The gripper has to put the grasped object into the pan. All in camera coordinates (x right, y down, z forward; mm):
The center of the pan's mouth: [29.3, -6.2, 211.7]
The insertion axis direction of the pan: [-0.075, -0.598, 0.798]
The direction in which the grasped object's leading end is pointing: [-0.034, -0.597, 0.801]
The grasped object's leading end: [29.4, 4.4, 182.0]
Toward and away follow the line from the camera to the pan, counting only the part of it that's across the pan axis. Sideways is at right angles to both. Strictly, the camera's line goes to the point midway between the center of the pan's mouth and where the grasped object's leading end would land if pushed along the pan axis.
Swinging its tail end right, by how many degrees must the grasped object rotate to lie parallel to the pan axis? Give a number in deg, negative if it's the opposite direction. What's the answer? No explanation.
2
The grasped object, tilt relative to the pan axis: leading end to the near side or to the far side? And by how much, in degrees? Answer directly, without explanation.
Far side, 1 deg
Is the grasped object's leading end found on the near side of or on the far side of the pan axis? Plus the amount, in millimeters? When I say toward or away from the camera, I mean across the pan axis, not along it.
Near side, 10 mm
